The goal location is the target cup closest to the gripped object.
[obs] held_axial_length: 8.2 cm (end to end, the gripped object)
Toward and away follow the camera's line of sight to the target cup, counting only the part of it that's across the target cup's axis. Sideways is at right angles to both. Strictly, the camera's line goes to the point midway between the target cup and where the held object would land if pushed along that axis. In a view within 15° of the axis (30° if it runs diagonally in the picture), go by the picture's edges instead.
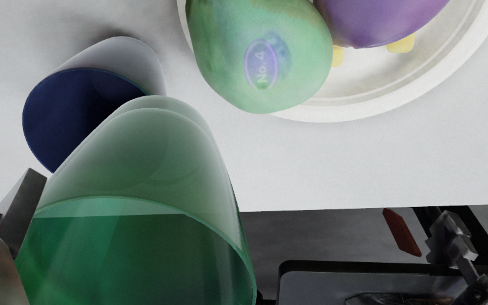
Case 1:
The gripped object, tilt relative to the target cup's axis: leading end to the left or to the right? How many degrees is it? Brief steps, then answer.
Leading end at [158, 142]
50 mm back along its center line: [143, 220]
If it were straight, that would be at [140, 219]
The difference has a component of 3.3 px to the right
At about 2.73 px/mm, that's 3.3 / 2.73 = 1.2 mm
Its tail end leans asin(1.2 / 50) = 1° that way, so its leading end points to the left
So: 1° left

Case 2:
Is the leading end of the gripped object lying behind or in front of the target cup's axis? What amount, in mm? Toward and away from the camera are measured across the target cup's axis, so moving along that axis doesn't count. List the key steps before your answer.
Leading end at [158, 142], target cup at [95, 134]
Gap along the axis ≈ 22.0 mm
Pushed straight in, it lands at [164, 117]
Its miss has a component of 38.8 px toward the viewer
Scale that way ≈ 1.59 px/mm
Offset = 38.8 / 1.59 = 24.4 mm
So: 24.4 mm in front

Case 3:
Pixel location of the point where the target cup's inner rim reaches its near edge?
[114, 74]

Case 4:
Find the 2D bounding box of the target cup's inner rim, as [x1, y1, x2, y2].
[26, 70, 164, 189]

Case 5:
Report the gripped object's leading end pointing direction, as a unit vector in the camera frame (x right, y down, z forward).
[0.07, -0.53, 0.85]

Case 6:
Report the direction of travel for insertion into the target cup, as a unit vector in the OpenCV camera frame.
[0.09, -0.53, 0.85]

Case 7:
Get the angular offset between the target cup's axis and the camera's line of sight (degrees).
37
